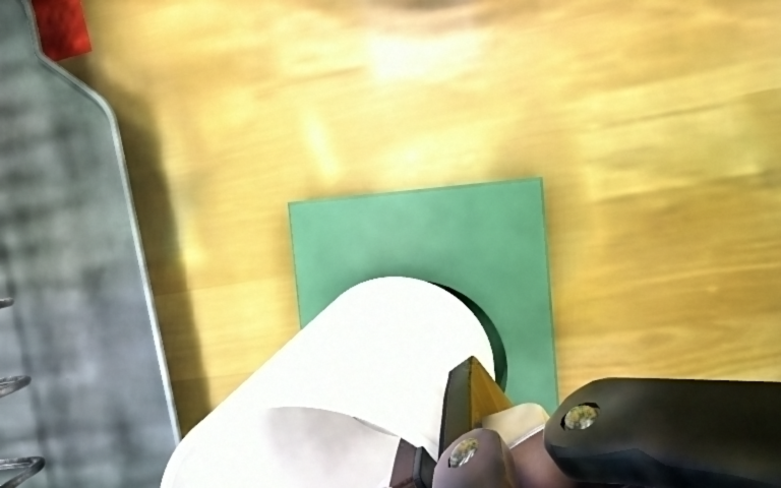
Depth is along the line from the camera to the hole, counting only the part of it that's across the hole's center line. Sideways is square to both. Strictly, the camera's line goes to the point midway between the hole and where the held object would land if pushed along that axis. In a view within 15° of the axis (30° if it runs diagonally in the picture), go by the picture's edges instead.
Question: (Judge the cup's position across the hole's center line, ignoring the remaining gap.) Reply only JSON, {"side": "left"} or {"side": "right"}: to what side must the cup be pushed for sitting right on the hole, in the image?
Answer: {"side": "right"}

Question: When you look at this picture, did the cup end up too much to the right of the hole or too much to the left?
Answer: left

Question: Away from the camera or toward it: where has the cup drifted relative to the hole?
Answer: Toward it

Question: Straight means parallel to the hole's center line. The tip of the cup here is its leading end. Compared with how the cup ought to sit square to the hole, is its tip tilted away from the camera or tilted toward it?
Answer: Toward it
